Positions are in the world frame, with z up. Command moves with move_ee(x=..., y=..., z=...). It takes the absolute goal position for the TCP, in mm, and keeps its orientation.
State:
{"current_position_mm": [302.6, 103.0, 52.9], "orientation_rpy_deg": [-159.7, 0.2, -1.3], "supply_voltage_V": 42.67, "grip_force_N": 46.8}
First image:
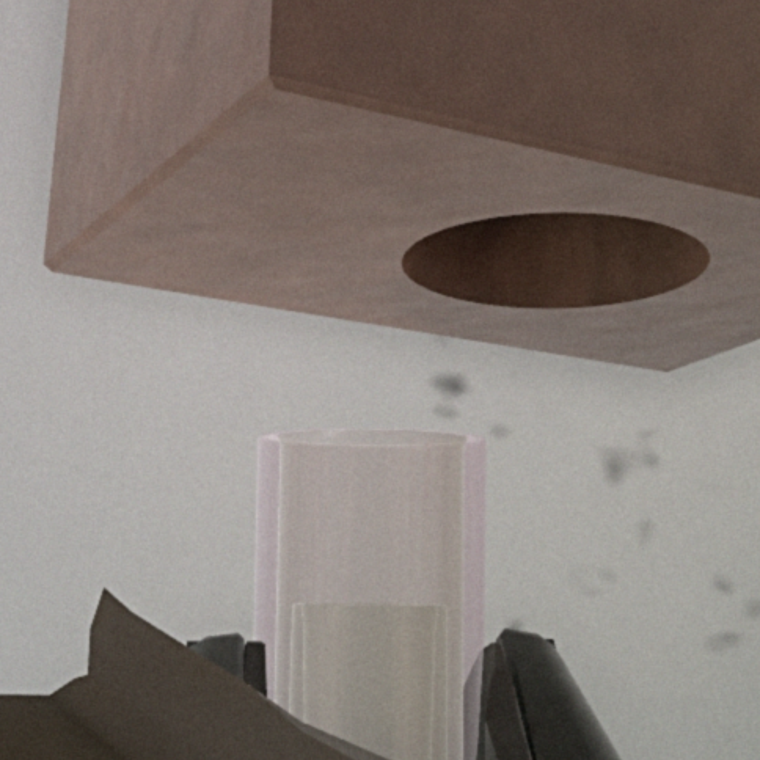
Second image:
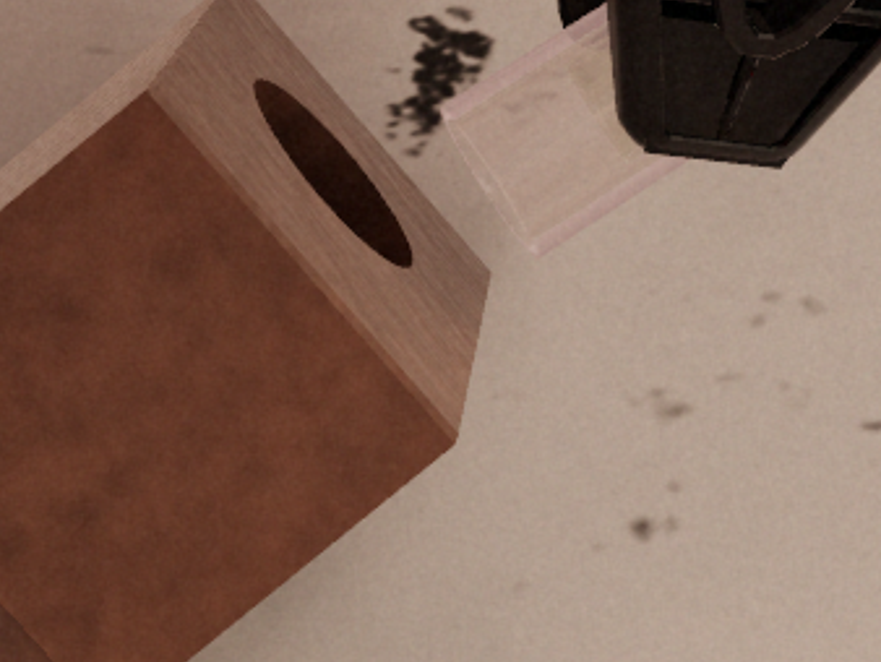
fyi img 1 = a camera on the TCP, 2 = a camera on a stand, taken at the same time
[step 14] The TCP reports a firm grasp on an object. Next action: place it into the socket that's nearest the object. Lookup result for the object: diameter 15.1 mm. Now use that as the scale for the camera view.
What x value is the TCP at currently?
302.6 mm
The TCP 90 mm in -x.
move_ee(x=212.6, y=103.0, z=52.9)
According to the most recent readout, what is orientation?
[-159.7, 0.2, -1.3]
